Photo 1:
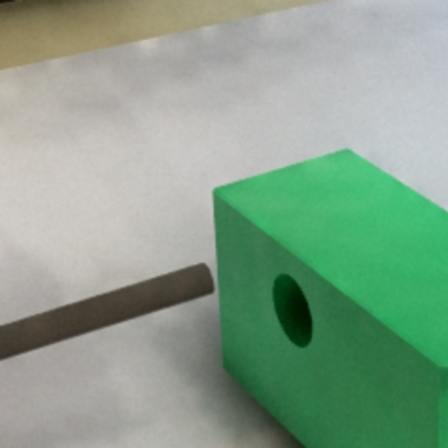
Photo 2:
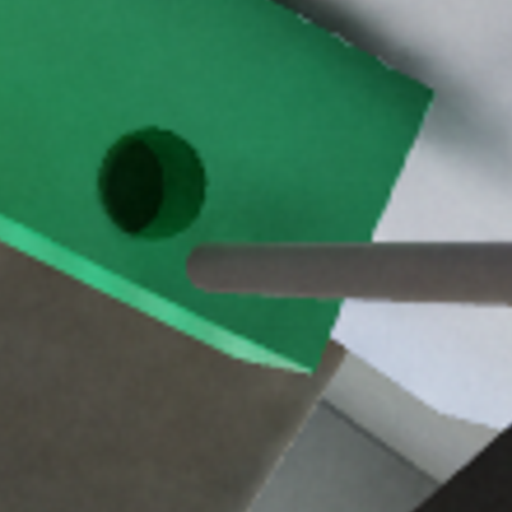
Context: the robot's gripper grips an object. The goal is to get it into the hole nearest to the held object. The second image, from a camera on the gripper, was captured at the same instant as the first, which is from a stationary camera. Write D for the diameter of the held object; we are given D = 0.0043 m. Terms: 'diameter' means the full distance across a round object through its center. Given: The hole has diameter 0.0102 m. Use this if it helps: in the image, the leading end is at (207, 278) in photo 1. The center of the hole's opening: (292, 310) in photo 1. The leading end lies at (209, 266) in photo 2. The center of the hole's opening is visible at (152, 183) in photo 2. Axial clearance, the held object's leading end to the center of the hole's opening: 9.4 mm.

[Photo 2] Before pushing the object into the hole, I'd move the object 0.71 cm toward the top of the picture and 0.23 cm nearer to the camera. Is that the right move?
No. Tilt the object's tail end 6° nearer to the camera, pivoting on its leading end. Then make that move, and guide it straight in.
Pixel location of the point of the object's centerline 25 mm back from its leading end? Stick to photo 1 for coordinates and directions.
(28, 334)
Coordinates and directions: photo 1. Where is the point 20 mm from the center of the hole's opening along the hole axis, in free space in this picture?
(155, 354)
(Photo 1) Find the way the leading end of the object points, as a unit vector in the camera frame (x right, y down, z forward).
[0.95, -0.30, 0.12]
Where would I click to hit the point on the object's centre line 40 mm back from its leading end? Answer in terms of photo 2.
(451, 272)
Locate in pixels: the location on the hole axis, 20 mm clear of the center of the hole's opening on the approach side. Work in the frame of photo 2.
(225, 181)
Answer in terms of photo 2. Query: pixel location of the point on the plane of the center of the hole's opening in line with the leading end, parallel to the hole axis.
(176, 263)
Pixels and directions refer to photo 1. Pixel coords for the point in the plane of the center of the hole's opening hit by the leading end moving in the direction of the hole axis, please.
(271, 258)
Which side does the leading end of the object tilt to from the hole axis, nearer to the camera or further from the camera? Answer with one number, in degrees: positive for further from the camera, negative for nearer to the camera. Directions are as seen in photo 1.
-6
